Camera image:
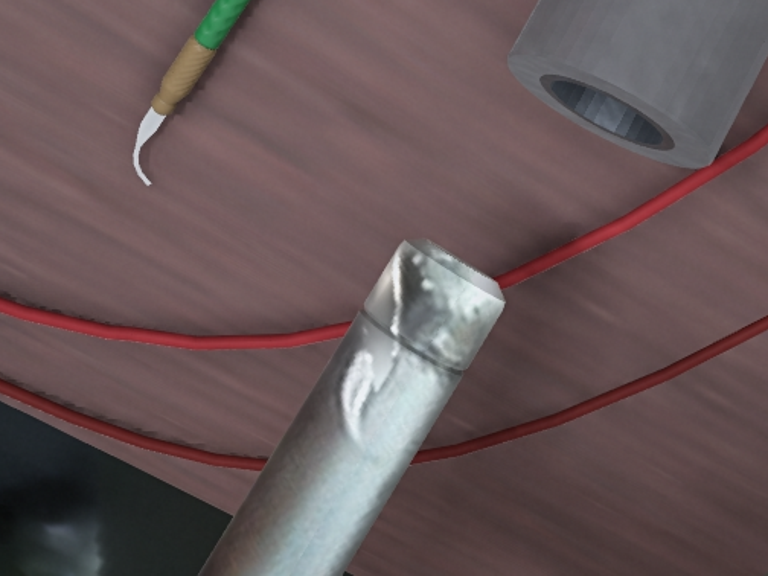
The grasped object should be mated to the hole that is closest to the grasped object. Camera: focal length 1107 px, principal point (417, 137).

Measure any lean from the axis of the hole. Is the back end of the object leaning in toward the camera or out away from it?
away
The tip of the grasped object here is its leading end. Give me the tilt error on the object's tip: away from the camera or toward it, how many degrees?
Toward the camera, 5°
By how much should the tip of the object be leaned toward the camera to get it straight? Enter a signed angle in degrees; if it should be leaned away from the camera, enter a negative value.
-5°
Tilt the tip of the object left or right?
Left
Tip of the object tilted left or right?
Right
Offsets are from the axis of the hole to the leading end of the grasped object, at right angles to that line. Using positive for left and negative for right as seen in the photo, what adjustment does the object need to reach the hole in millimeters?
-10.2 mm
